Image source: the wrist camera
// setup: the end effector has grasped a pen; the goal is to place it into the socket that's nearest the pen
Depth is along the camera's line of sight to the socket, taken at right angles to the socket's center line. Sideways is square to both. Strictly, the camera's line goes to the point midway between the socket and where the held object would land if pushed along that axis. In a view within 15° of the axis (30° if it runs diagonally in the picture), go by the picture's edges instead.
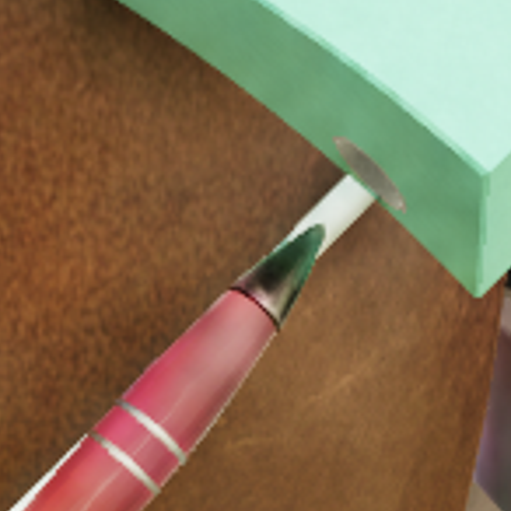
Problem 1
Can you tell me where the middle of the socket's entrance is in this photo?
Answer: (369, 173)

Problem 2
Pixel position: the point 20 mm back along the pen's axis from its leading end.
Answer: (236, 330)

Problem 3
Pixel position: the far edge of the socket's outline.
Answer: (363, 179)

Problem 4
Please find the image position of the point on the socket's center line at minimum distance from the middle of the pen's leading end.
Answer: (319, 222)

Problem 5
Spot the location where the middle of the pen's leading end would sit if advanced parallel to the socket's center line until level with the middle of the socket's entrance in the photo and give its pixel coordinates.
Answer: (378, 170)

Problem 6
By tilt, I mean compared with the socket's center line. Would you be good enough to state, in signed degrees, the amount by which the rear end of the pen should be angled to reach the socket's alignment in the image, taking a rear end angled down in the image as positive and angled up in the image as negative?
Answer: -5°

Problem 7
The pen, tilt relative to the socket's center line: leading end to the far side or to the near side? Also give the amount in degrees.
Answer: far side, 18 deg

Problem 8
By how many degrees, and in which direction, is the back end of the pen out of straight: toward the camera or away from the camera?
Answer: 18°, toward the camera

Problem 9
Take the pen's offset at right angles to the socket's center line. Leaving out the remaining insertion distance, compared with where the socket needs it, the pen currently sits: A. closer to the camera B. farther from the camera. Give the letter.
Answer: A
